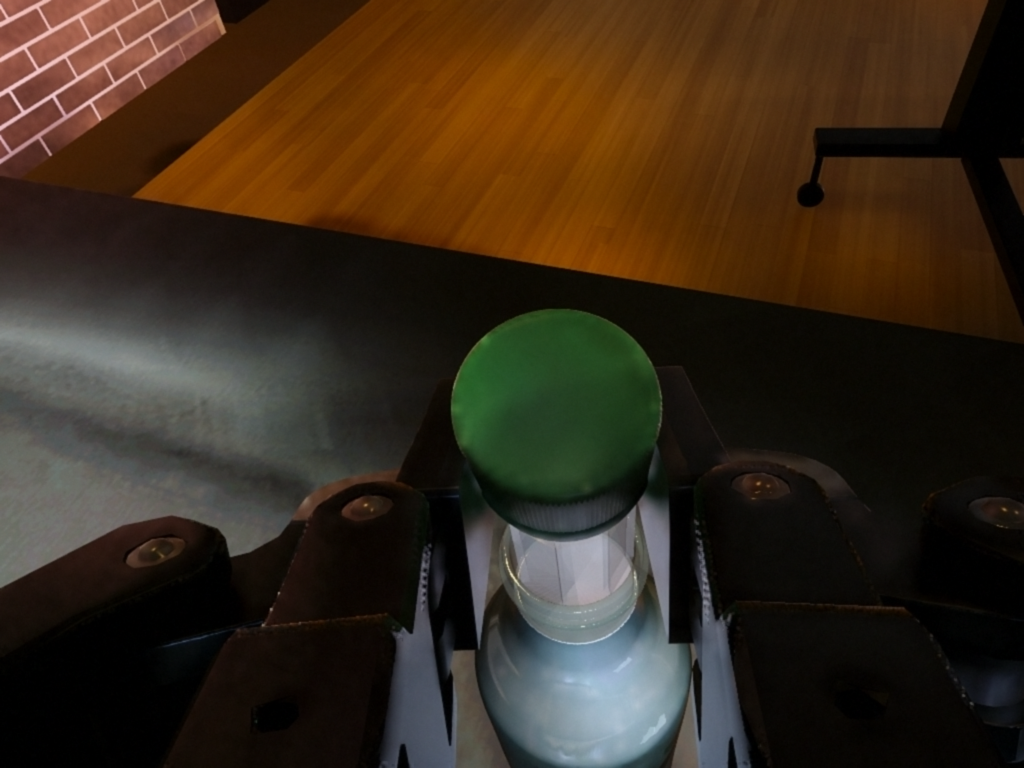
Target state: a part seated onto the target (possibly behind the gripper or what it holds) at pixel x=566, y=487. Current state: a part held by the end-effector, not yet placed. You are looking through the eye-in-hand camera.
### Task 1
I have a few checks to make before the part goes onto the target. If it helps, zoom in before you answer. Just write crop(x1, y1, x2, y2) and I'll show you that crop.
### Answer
crop(360, 200, 800, 640)
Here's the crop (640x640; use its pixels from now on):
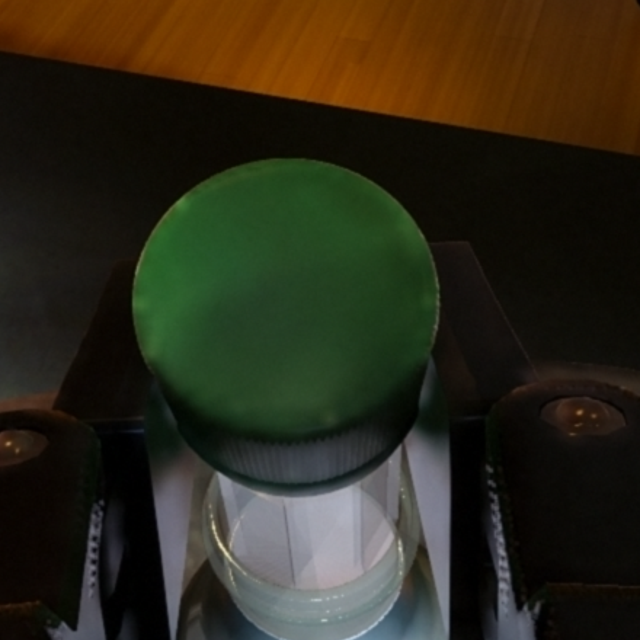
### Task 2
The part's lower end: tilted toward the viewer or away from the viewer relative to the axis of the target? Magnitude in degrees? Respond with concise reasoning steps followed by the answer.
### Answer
Lower end at (294, 373)
20 mm back along its center line: (285, 299)
If it were straight, that would be at (283, 239)
The difference has a component of 53.4 px toward the viewer
At about 8.97 px/mm, that's 53.4 / 8.97 = 6.0 mm
Its rear end leans asin(6.0 / 20) = 17° that way, so its lower end points away from the viewer
=> 17° away
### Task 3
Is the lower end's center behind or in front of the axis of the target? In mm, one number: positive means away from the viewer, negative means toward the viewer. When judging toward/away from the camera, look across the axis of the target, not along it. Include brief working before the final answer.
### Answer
Lower end at (294, 373), target at (299, 418)
Gap along the axis ≈ 5.6 mm
Pushed straight on, it lands at (297, 404)
Its miss has a component of 14.1 px away from the viewer
Scale that way ≈ 8.16 px/mm
Offset = 14.1 / 8.16 = 1.7 mm
=> 1.7
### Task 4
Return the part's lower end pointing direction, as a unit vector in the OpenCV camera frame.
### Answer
[0.10, 0.40, 0.91]
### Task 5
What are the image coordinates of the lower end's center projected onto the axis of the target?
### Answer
(297, 388)
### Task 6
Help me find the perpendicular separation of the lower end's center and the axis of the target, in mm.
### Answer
1.7
